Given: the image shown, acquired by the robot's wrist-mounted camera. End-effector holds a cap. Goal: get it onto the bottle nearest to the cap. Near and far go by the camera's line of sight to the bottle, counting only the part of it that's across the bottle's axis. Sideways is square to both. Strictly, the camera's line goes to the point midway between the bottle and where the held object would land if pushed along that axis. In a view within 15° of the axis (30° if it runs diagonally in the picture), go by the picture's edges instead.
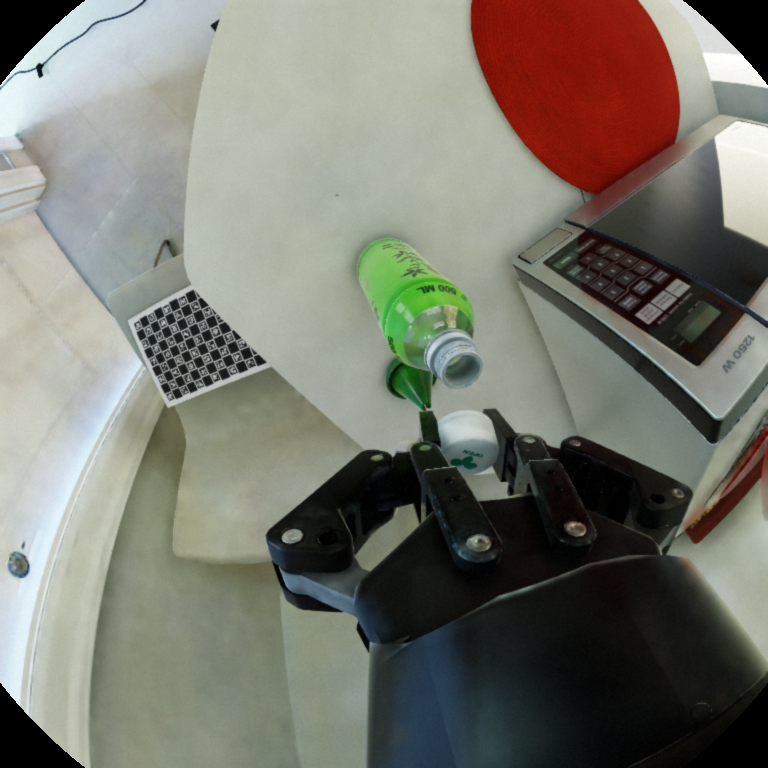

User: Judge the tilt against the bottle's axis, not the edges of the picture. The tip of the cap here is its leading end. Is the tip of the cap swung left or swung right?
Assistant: It's swung right.
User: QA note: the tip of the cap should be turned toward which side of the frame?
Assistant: Left
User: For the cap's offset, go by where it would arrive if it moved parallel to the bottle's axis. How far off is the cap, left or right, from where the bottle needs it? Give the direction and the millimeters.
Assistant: 16 mm left
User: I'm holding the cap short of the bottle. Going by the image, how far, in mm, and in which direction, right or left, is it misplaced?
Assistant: 16 mm, left
